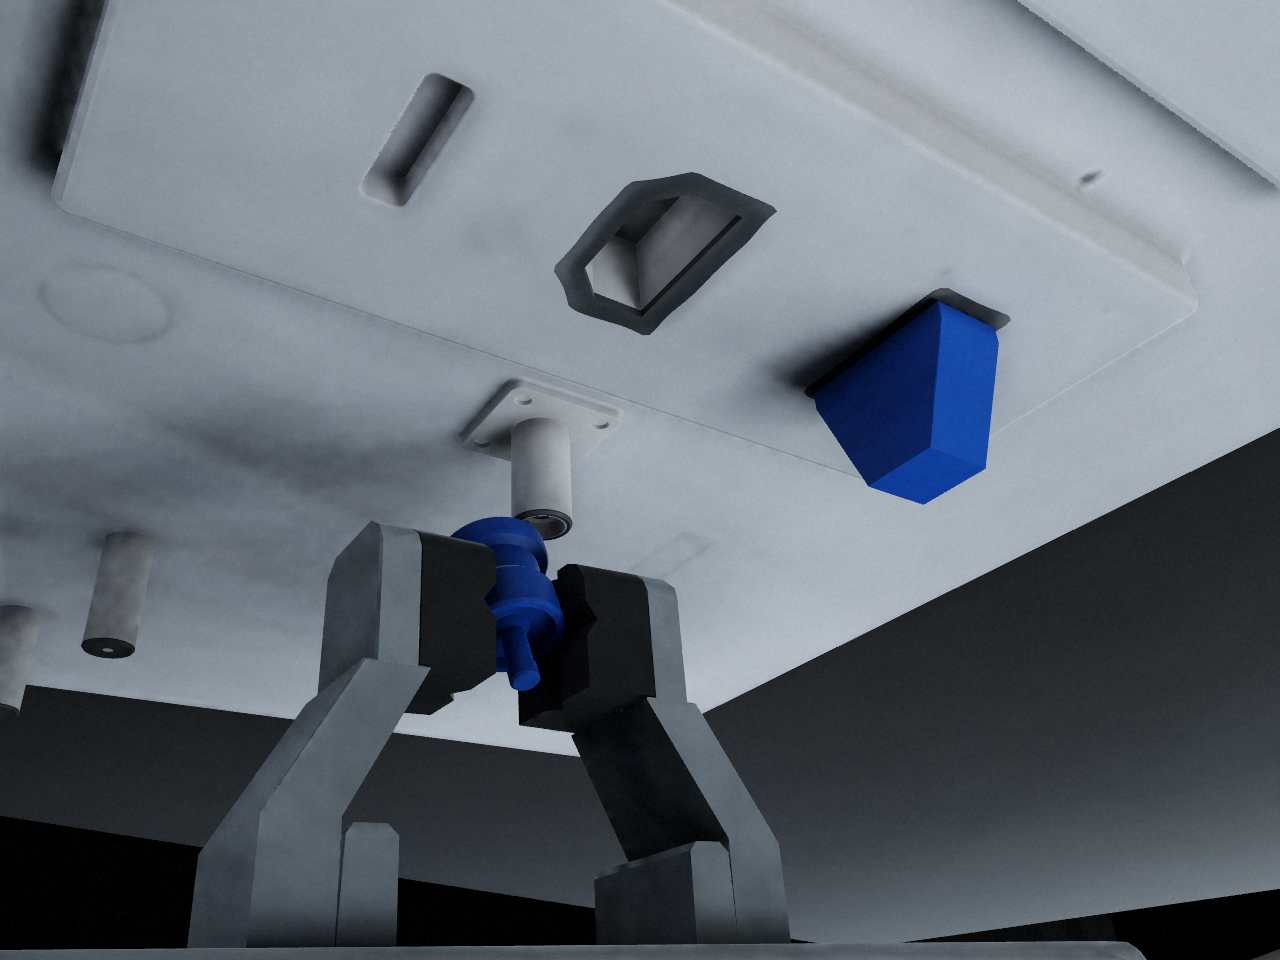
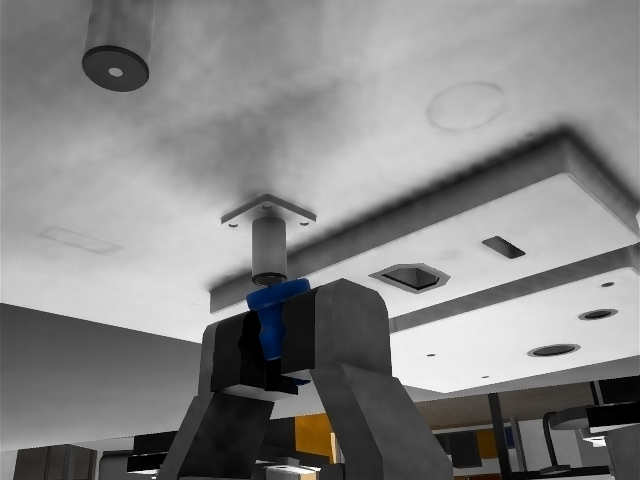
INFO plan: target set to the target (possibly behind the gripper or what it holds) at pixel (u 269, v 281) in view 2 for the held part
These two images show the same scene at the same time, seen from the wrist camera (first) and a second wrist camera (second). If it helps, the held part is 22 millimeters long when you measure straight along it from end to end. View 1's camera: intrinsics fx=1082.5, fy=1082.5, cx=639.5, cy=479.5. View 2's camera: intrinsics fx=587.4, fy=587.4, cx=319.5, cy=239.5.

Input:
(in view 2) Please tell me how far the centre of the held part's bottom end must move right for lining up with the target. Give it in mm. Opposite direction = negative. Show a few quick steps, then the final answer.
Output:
Leading end at (276, 286), target at (269, 281)
Gap along the axis ≈ 4.0 mm
Pushed straight on, it lands at (276, 270)
Its miss has a component of 7.0 px right
Scale that way ≈ 4.33 px/mm
Offset = 7.0 / 4.33 = 1.6 mm
Answer: -1.6
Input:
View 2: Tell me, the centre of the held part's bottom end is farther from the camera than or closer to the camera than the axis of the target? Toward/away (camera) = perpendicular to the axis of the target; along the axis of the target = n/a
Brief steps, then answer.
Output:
View 2: leading end at (276, 286), target at (269, 281)
View 1: leading end at (490, 555), target at (541, 527)
Let g be the gap along the axis, d the offset away from view 2's camera, and s the offset to the right in view 2
s ≈ 1.6 mm
In view 2 it looks 1.3 mm out along the axis: 0.93 g + 0.37 d = 1.3
In view 1 it looks -6.9 mm across the axis (right is positive): 0.97 d - 0.23 s = -6.9
Solving: g = 4.1 mm, d = -6.7 mm
Answer: closer
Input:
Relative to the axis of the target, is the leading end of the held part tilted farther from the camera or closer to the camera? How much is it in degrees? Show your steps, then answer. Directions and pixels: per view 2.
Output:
If it were straight, the held part would be seen about 69° from end-on
It's seen about 86° from end-on
Its tail end leans 86 - 69 = 17° farther from the camera, so its leading end points closer to the camera
Answer: closer, 17 deg
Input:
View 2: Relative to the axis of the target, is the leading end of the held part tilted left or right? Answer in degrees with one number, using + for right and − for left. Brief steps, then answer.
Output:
Leading end at (276, 286)
20 mm back along its center line: (301, 374)
If it were straight, that would be at (278, 376)
The difference has a component of 23.8 px right
At about 4.67 px/mm, that's 23.8 / 4.67 = 5.1 mm
Its tail end leans asin(5.1 / 20) = 15° that way, so its leading end points left
Answer: -15
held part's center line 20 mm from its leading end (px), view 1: (521, 668)
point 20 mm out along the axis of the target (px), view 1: (543, 666)
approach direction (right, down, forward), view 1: [-0.06, -0.86, 0.51]
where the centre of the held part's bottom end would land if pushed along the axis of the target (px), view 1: (490, 528)
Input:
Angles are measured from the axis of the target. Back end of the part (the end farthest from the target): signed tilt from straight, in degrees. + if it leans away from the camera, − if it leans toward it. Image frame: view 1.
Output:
-19°
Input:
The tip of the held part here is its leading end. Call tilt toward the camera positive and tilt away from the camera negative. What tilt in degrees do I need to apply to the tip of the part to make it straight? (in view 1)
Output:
+19°
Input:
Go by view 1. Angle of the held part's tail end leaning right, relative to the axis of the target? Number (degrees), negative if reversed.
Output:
12
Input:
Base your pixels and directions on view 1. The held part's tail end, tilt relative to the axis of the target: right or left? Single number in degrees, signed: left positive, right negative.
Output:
-12
